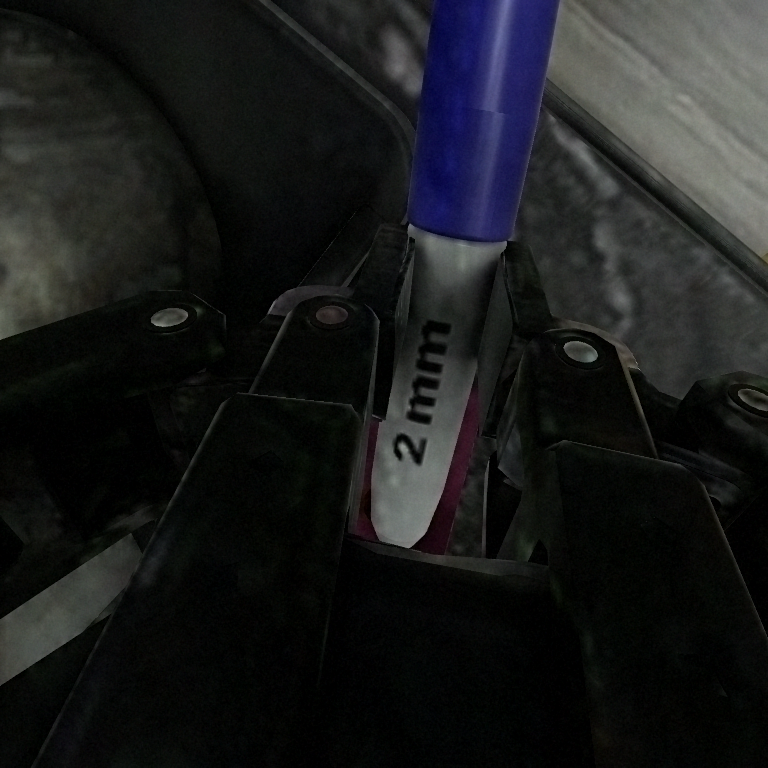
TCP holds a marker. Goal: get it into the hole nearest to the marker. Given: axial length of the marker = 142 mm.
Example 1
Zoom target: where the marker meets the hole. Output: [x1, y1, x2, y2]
[170, 290, 550, 670]
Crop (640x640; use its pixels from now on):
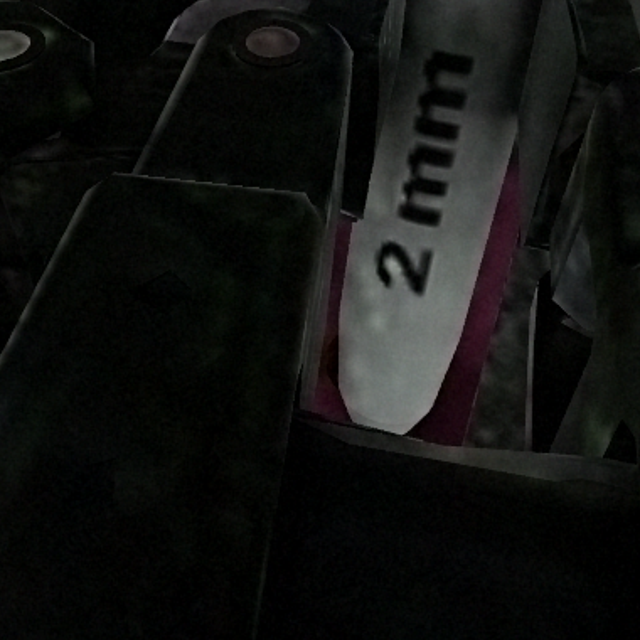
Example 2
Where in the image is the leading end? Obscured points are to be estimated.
(381, 415)
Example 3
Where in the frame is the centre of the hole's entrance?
(385, 364)
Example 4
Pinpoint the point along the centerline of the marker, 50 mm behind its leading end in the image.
(431, 147)
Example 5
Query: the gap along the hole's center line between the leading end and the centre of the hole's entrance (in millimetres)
1.0 mm
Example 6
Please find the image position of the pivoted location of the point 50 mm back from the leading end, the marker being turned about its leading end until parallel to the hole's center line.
(426, 156)
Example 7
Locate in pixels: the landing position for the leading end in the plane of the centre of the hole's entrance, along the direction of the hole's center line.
(380, 419)
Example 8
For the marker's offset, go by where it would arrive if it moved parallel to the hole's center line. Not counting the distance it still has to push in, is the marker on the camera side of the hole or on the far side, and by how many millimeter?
On the camera side, 12.3 mm.
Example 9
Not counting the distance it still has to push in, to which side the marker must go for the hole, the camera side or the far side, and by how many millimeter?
To the far side, 12.3 mm.
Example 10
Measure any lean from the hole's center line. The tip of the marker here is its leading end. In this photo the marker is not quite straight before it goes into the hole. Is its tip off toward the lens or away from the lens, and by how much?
Toward the lens, 3°
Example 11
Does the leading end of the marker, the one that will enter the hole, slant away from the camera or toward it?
toward
